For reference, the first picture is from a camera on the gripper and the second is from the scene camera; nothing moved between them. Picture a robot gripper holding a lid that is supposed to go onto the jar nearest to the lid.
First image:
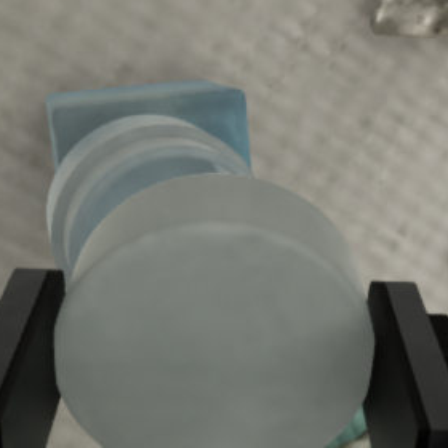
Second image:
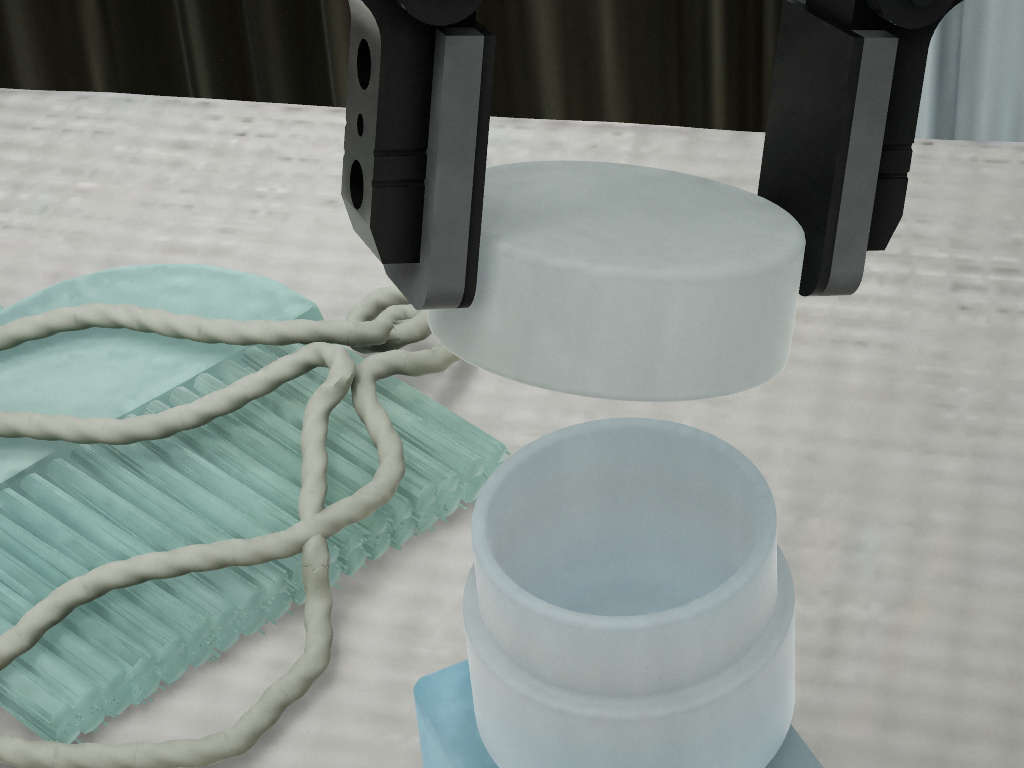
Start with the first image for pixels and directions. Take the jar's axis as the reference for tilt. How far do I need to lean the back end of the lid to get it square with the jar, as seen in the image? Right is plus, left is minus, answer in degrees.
15°
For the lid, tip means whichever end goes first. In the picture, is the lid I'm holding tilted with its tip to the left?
No
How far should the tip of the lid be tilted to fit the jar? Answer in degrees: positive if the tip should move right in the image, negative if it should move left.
-15°
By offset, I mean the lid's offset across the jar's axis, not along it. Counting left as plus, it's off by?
-0.6 mm
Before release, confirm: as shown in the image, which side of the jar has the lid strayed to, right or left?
Right
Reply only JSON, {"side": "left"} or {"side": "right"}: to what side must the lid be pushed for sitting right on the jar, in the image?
{"side": "left"}
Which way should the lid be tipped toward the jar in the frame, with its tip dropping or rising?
dropping
